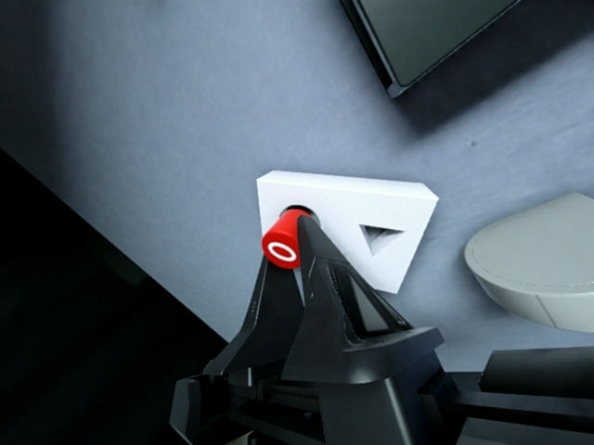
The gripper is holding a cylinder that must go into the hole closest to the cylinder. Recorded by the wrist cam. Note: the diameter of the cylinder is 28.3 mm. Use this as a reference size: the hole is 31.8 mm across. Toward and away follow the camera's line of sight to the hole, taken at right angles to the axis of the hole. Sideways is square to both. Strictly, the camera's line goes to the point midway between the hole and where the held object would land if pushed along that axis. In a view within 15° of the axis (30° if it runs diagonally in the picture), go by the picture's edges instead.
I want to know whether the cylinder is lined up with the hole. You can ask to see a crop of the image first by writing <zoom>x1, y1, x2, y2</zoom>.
<zoom>250, 170, 350, 270</zoom>
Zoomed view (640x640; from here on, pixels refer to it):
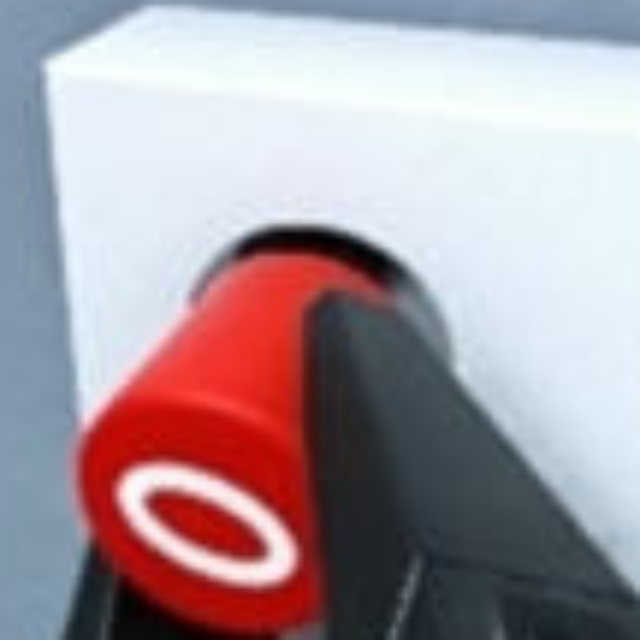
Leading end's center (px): (311, 364)
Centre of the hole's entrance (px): (316, 352)
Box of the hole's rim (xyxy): [186, 223, 454, 468]
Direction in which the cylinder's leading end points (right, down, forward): [0.35, -0.50, 0.79]
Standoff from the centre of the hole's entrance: 3.0 mm
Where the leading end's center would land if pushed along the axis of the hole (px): (319, 351)
